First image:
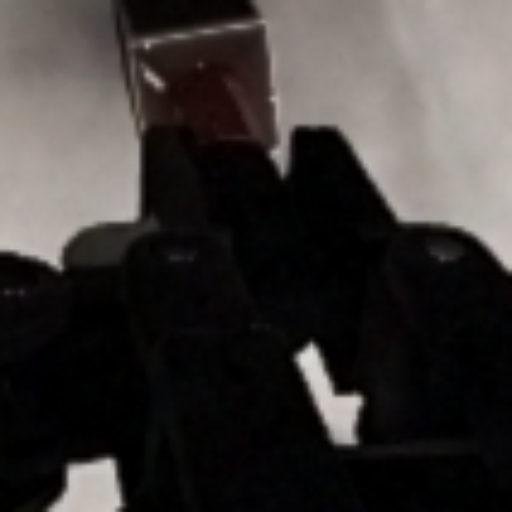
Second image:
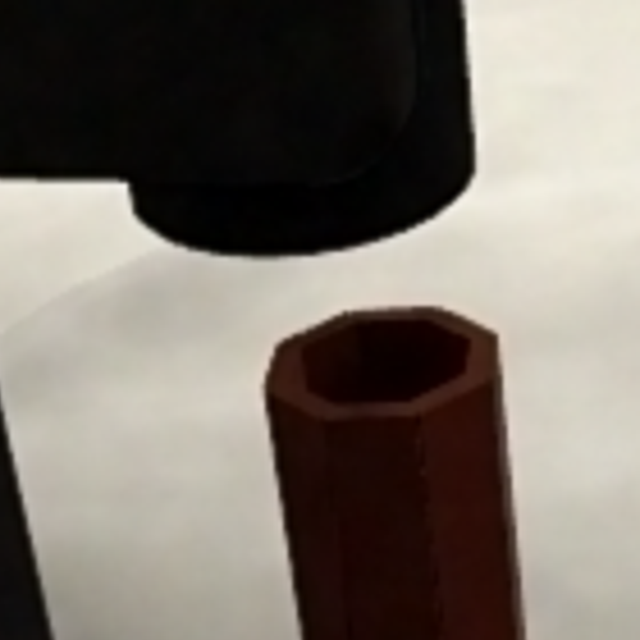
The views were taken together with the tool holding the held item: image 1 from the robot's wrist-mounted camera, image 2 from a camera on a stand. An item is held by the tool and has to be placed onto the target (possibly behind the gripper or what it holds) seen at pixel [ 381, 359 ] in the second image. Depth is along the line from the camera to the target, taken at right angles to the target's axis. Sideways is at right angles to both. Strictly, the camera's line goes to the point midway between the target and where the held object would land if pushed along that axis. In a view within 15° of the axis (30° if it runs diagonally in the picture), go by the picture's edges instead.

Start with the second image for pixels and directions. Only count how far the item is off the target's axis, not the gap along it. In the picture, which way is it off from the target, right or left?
left

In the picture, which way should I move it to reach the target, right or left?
right

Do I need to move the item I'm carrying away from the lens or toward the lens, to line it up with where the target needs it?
I need to move it away from the lens.

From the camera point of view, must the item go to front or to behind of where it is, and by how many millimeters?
To behind, 2.8 mm
